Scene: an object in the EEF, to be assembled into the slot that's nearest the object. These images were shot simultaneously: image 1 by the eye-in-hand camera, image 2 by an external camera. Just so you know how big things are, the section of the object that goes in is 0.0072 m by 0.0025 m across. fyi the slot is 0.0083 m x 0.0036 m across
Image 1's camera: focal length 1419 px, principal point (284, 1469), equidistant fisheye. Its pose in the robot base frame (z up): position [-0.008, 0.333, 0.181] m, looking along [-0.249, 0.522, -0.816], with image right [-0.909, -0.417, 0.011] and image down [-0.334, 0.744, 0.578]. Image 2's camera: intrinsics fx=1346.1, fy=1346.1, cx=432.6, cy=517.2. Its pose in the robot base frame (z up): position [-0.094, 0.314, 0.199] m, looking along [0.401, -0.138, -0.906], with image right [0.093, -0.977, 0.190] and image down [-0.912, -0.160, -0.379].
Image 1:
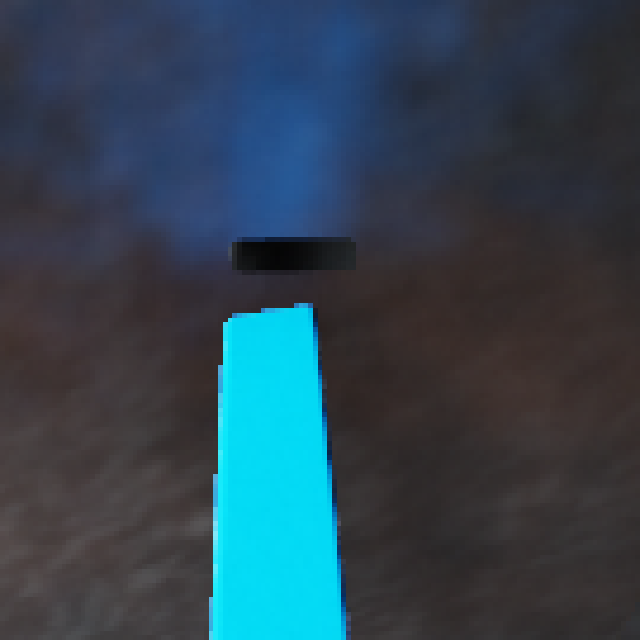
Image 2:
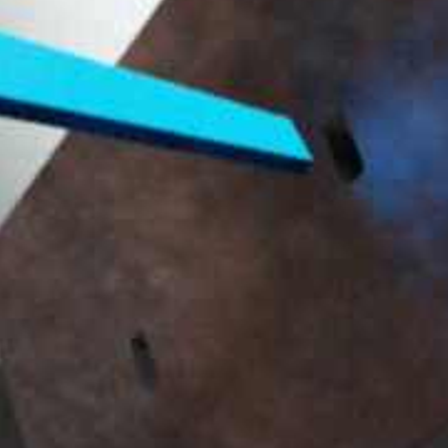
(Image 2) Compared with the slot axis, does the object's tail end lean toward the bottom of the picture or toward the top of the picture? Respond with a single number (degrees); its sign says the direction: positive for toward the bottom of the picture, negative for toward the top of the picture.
-1

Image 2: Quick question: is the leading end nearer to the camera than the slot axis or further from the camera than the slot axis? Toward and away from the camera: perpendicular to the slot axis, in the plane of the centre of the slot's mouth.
Further

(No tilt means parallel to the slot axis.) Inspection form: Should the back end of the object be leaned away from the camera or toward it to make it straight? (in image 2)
The back end should be leaned 2° away from the camera.

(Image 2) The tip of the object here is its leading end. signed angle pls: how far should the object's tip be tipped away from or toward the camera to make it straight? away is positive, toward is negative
-2°

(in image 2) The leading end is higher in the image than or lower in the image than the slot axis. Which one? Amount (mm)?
Lower, 1.0 mm

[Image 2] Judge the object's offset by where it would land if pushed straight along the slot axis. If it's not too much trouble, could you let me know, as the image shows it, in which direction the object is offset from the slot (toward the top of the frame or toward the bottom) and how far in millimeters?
Toward the bottom of the frame, 1.0 mm

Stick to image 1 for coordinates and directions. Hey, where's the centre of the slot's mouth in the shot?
(293, 255)

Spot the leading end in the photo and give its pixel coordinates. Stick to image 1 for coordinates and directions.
(271, 316)

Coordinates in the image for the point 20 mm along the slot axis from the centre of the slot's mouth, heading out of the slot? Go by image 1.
(302, 479)

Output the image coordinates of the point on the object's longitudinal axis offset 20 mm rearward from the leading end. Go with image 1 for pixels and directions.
(277, 541)

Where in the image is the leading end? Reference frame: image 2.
(299, 148)

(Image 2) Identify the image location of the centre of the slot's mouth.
(343, 148)

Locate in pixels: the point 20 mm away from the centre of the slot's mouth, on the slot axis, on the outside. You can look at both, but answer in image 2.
(190, 115)

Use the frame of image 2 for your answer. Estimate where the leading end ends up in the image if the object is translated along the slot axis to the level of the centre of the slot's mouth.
(323, 153)

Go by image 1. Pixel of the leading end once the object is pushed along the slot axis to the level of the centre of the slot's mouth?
(270, 282)

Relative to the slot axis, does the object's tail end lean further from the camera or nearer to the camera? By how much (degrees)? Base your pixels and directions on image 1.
Nearer, 2°

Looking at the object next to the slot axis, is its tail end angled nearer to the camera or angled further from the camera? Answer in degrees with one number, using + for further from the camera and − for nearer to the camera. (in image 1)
-2
